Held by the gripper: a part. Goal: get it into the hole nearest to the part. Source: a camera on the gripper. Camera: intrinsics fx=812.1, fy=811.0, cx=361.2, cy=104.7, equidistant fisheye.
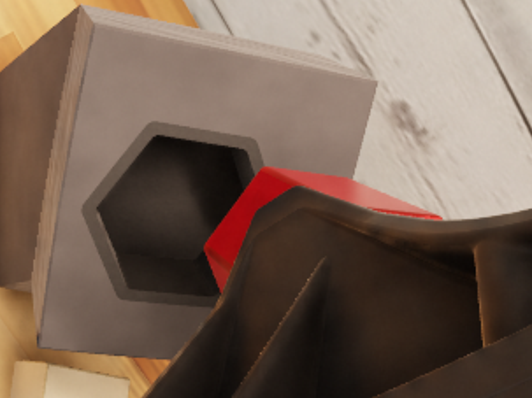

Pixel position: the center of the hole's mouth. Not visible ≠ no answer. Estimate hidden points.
(185, 219)
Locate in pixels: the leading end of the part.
(291, 251)
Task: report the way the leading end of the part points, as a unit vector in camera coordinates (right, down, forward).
[-0.47, -0.11, 0.87]
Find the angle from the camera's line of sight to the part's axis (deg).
29°
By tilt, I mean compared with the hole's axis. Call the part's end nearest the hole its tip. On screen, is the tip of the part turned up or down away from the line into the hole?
down
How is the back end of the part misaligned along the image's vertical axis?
Tilted up
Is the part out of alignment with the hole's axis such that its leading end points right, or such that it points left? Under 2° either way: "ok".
Left
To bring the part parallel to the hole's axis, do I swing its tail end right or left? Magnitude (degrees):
Left, 5°
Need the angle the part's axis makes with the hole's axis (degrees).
7°
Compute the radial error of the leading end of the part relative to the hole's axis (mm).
18.9 mm
